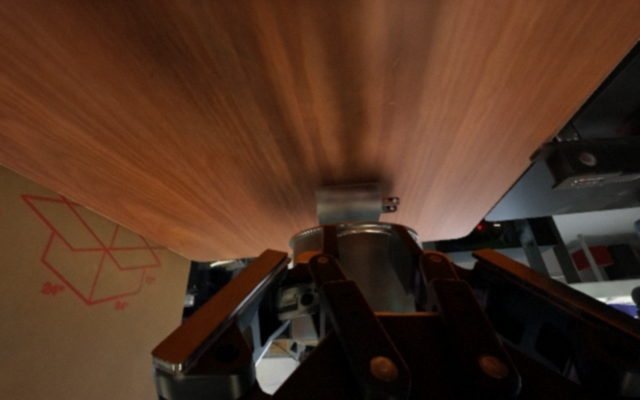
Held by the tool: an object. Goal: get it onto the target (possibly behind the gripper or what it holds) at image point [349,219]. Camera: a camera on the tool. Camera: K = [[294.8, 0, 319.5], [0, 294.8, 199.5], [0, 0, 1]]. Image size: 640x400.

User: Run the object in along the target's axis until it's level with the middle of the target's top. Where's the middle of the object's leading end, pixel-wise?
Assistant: (350, 222)
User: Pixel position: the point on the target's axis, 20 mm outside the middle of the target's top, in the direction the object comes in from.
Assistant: (351, 244)
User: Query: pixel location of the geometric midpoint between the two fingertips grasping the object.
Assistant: (361, 239)
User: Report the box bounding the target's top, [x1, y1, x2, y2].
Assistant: [316, 209, 382, 229]
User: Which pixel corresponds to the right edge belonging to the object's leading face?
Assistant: (418, 237)
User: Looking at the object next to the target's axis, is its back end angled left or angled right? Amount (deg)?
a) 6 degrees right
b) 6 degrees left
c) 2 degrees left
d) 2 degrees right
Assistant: c
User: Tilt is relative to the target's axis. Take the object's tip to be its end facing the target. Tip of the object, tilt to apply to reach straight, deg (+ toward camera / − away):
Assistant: -4°
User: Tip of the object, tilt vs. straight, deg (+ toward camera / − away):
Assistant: 4°
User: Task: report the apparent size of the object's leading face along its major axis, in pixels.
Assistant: 129 px
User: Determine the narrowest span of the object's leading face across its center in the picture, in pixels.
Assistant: 34 px
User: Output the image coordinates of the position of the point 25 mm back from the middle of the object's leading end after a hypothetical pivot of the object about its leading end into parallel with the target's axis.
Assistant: (355, 274)
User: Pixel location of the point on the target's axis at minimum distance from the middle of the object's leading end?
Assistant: (351, 238)
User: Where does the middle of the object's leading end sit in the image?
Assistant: (352, 241)
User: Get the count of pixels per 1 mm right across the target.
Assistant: 1.3
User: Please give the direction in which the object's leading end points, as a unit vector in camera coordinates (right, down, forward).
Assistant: [-0.03, -0.92, 0.39]
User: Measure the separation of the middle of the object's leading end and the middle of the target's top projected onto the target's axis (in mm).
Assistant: 15.3 mm
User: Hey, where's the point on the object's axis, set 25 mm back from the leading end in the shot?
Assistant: (354, 274)
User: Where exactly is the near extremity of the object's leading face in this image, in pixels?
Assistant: (349, 220)
